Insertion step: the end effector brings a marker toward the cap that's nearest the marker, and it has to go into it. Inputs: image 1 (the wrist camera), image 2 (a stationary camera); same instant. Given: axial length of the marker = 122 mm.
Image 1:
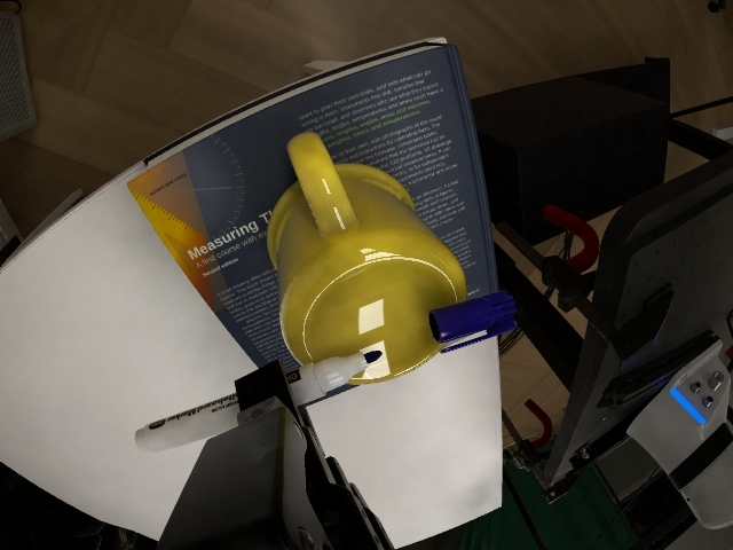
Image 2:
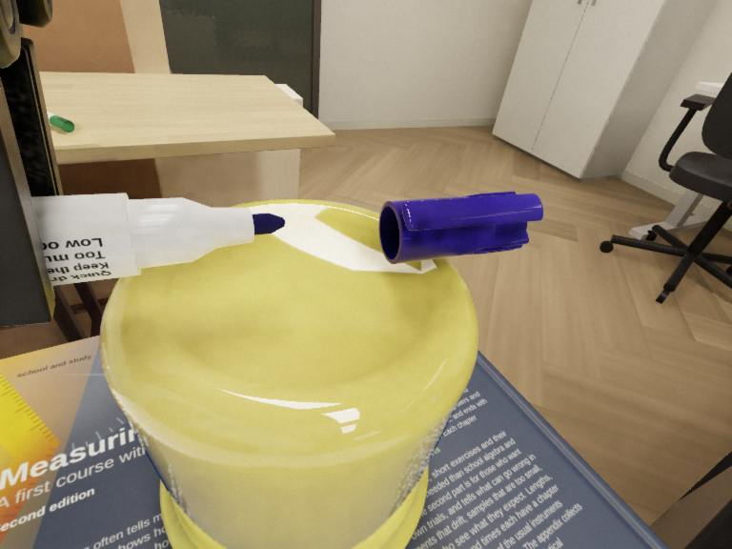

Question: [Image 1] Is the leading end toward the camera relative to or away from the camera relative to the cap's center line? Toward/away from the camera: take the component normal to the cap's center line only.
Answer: toward
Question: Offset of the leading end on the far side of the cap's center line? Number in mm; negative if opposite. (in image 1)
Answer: -3.5
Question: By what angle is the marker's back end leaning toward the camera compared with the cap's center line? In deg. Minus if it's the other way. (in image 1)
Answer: -3.0
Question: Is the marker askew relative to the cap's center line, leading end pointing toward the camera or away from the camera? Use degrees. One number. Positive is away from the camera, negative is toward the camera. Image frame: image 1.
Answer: -3.0
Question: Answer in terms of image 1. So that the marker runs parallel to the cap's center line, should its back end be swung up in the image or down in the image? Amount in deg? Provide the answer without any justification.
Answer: up, 9.1°
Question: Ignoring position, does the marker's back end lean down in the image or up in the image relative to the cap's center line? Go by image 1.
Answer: down
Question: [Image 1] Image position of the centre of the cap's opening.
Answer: (434, 326)
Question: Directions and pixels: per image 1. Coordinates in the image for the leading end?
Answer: (382, 352)
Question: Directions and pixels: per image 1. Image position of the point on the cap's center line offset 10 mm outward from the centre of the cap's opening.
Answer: (412, 332)
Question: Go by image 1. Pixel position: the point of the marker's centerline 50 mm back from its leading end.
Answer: (272, 396)
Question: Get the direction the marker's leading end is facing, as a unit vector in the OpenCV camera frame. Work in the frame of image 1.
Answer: [0.92, -0.38, 0.10]
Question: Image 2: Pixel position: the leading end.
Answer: (285, 221)
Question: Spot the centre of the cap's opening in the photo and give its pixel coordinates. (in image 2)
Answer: (389, 233)
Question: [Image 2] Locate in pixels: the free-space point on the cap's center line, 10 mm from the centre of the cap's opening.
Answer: (350, 236)
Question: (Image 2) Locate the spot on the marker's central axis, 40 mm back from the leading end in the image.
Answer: (54, 241)
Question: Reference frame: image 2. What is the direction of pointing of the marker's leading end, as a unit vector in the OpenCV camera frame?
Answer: [0.88, -0.14, 0.45]
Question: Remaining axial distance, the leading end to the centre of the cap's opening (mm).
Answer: 25.3 mm
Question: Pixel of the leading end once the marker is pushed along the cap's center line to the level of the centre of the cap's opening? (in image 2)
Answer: (393, 213)
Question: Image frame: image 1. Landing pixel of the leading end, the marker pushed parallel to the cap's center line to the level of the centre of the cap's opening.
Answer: (439, 336)
